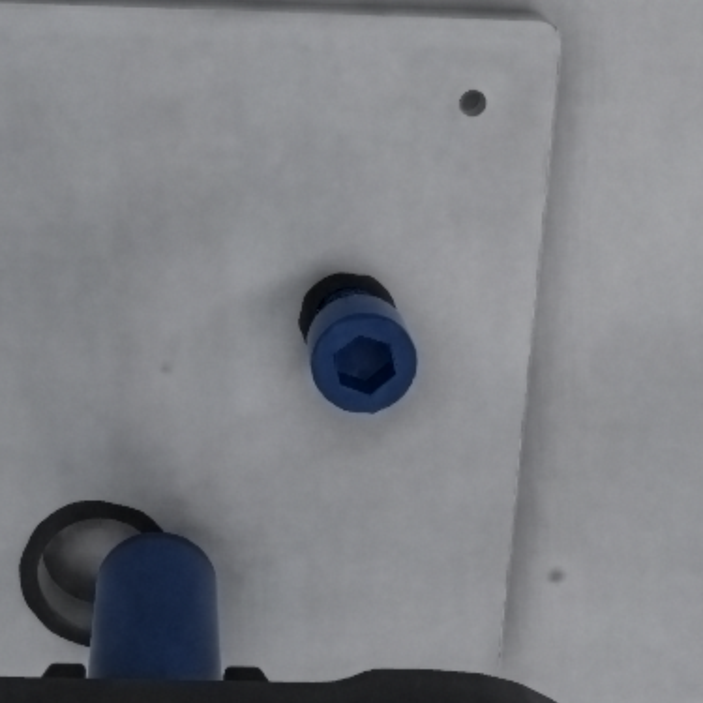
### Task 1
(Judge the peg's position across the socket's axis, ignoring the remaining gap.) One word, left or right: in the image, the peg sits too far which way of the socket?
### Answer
right
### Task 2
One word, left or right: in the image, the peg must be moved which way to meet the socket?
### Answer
left
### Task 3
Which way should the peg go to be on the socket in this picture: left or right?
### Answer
left
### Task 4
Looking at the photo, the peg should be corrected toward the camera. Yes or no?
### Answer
No
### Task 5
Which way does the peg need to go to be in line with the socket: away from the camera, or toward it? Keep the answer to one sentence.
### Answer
It needs to go away from the camera.
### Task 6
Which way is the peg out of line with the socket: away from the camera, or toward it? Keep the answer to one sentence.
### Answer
It is out of line toward the camera.
